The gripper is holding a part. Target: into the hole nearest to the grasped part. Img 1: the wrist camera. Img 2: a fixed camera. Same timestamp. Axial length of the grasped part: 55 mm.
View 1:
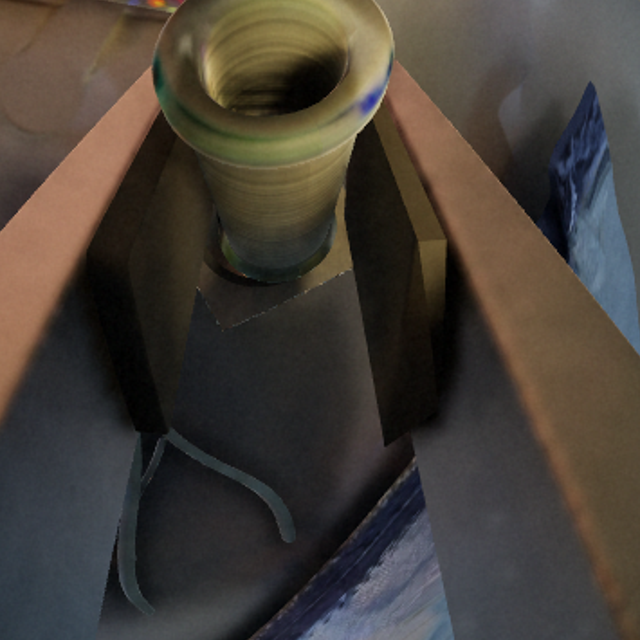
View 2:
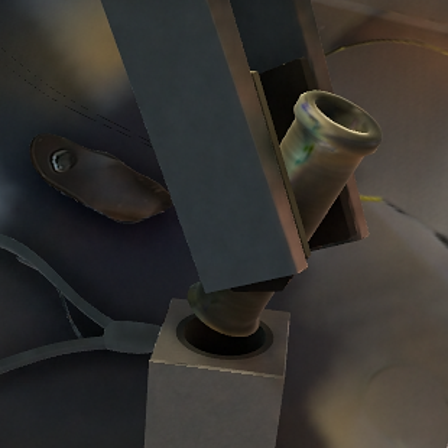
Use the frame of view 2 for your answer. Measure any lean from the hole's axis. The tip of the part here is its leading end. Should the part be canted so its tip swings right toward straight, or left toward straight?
Right

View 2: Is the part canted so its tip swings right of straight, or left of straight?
Left

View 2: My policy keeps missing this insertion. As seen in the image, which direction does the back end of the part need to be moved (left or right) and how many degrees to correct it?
Left, 20 degrees

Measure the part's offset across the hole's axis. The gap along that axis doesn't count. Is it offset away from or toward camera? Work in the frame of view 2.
Toward

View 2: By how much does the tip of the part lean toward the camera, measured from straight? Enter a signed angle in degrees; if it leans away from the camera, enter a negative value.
-8°

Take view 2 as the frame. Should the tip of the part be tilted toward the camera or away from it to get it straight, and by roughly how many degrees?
Toward the camera, 8°

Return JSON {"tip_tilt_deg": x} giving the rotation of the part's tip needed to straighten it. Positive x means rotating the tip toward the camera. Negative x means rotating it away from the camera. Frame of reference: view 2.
{"tip_tilt_deg": 8}

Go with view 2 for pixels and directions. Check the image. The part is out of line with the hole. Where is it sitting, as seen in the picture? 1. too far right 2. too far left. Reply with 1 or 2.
2

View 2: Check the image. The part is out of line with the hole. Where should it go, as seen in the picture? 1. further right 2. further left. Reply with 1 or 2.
1

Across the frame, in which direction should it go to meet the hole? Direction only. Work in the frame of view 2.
right
